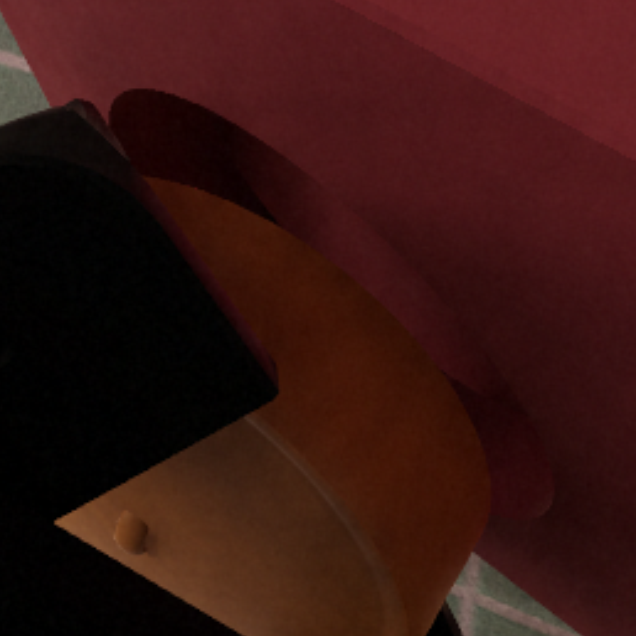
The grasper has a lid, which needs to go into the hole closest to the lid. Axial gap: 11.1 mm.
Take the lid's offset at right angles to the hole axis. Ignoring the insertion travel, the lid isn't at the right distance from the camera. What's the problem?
It's too far from the camera.
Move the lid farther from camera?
No
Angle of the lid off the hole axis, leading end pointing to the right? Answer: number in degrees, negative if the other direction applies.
-6
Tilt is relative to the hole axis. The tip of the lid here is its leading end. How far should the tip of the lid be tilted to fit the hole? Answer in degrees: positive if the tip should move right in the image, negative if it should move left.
+6°
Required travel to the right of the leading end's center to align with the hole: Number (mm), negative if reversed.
0.0
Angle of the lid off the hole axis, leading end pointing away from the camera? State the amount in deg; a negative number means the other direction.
+16
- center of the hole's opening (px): (315, 310)
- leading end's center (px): (245, 383)
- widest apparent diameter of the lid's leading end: 548 px
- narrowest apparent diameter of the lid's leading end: 262 px
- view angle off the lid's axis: 62°
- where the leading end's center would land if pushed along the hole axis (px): (310, 315)
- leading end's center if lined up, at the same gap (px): (250, 379)
